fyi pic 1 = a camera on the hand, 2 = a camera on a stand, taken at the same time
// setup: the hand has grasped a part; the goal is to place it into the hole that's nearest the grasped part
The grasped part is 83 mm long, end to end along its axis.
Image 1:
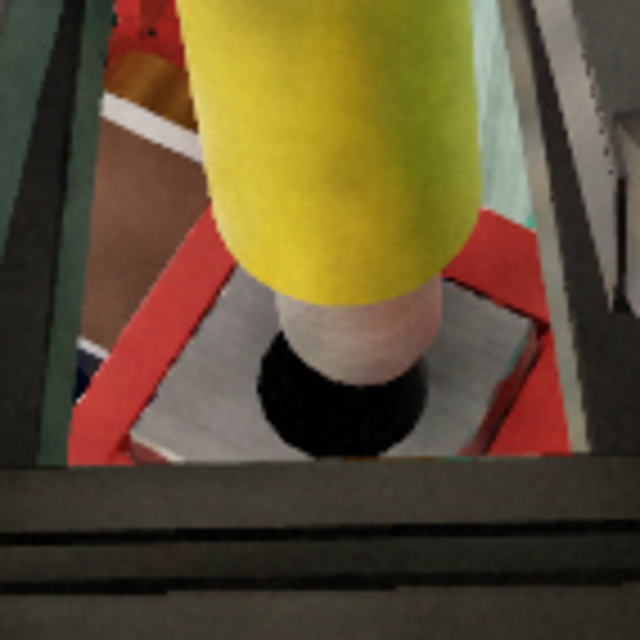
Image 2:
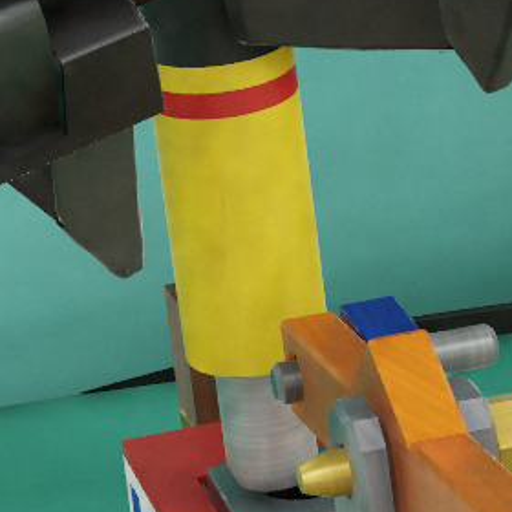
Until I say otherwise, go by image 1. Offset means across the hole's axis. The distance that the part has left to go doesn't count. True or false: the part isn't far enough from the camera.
False
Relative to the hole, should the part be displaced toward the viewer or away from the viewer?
Toward the viewer
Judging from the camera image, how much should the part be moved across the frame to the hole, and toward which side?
2.3 mm toward the left
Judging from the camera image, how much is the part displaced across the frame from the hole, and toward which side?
2.3 mm toward the right
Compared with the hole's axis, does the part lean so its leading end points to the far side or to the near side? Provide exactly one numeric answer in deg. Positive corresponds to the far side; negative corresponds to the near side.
-1
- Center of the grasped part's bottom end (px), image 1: (362,325)
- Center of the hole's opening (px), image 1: (343,382)
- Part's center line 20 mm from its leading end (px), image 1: (347,194)
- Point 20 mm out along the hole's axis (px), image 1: (325,257)
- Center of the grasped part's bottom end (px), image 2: (274,475)
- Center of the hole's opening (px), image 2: (304,480)
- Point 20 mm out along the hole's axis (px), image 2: (290,360)
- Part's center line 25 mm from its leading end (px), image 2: (254,325)
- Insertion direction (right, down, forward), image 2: [0.12, 0.93, 0.34]
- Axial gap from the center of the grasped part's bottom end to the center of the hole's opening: 2.0 mm
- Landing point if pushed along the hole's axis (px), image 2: (275,486)
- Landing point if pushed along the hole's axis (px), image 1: (363,336)
